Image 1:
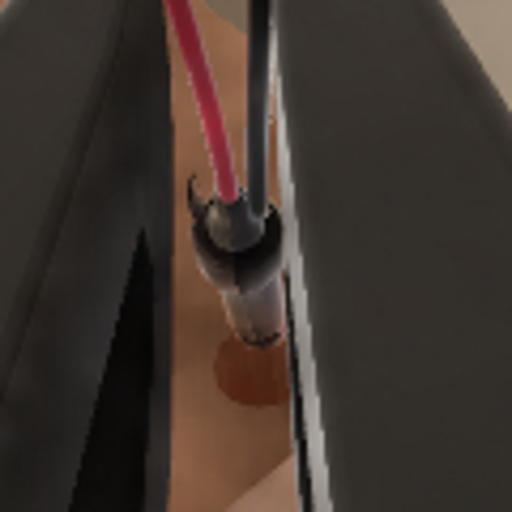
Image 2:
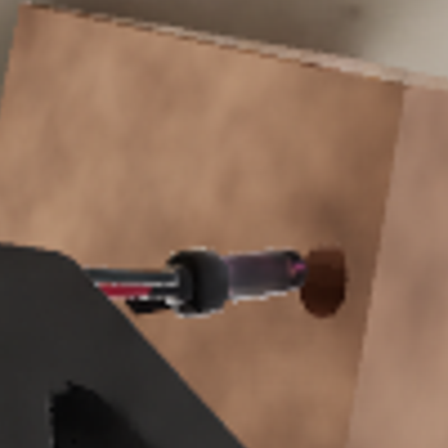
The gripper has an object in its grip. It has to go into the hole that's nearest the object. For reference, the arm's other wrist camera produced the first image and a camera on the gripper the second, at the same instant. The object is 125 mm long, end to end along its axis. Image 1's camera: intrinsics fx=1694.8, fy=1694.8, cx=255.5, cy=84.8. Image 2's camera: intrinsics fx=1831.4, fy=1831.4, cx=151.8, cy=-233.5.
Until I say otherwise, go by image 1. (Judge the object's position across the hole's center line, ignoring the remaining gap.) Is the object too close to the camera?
No.
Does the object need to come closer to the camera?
Yes.
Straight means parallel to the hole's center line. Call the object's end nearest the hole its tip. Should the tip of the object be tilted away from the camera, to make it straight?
No
